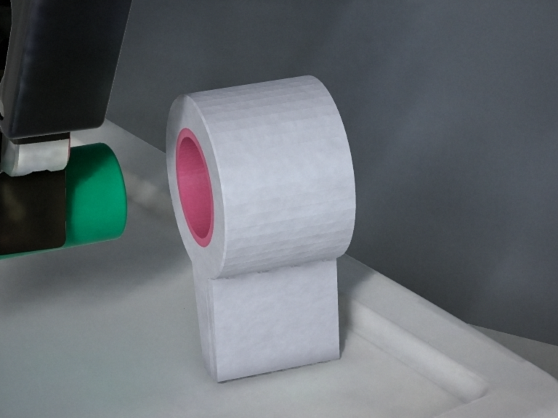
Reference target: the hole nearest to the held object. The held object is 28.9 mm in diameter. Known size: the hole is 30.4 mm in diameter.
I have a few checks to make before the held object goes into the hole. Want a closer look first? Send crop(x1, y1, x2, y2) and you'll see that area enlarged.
crop(40, 80, 280, 320)
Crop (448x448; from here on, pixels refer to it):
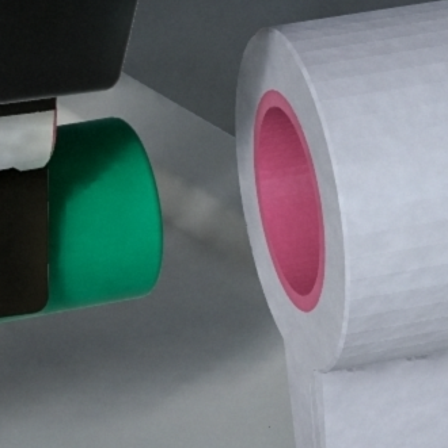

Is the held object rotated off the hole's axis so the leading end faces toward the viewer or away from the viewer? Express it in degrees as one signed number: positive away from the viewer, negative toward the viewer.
4

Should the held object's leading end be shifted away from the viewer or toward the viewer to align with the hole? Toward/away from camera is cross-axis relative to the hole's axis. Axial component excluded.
Toward
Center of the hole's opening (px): (288,201)
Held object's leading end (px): (134,205)
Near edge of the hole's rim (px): (315,196)
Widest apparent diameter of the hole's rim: 192 px
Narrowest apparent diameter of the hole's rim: 53 px
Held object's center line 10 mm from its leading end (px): (74,215)
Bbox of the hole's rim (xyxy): [258, 106, 319, 295]
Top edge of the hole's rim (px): (272,106)
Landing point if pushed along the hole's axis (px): (276,182)
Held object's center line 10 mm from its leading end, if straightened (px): (72,216)
